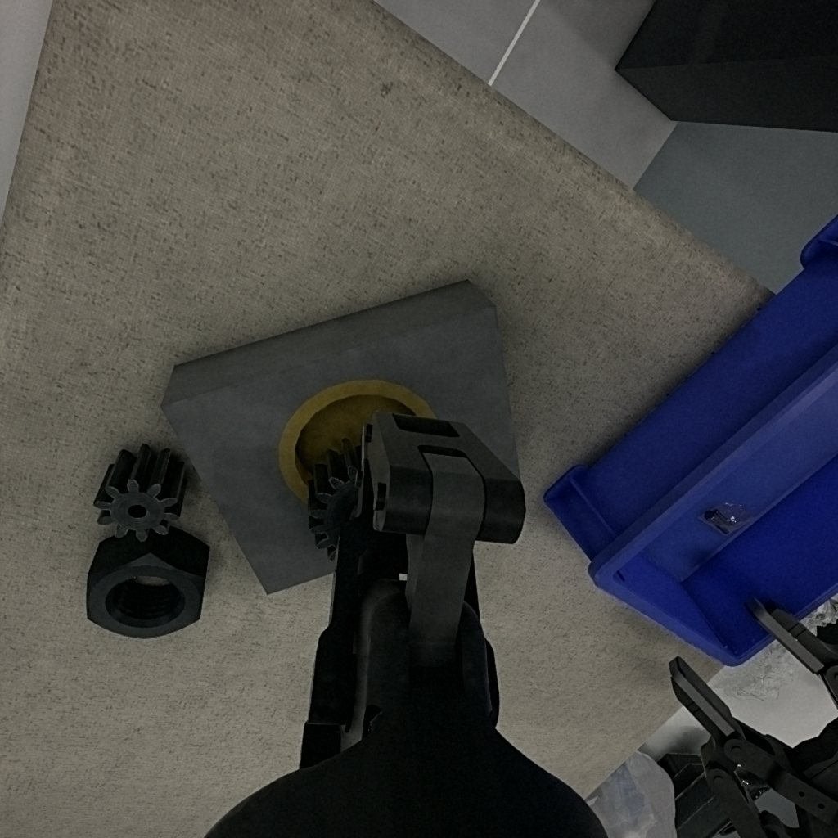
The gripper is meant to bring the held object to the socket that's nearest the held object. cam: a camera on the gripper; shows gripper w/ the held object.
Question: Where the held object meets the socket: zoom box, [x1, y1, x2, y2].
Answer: [230, 350, 480, 600]
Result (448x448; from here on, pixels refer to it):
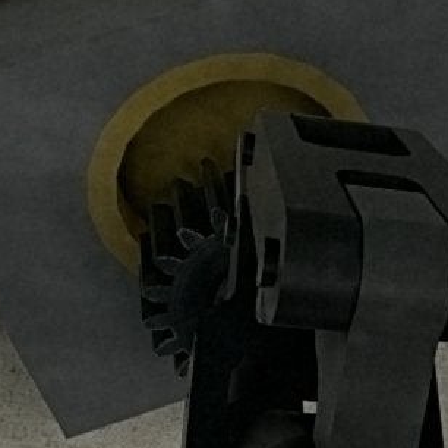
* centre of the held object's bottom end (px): [253, 246]
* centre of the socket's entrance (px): [237, 184]
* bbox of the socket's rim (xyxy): [116, 79, 352, 278]
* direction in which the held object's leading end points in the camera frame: [-0.22, -0.44, 0.87]
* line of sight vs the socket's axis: 34.8 deg
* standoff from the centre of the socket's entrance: 3.3 mm
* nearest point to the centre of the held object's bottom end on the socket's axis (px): [239, 192]
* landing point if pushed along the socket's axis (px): [251, 237]
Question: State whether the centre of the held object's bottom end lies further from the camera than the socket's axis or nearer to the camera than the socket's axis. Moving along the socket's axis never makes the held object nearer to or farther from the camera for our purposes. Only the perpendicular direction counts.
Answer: further
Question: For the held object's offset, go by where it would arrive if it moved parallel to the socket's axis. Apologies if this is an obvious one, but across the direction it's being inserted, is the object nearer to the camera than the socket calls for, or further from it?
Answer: further
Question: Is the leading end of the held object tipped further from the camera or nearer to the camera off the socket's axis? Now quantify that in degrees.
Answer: further, 4.0 deg
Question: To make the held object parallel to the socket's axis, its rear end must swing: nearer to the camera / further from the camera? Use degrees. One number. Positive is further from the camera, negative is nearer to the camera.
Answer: 4.0
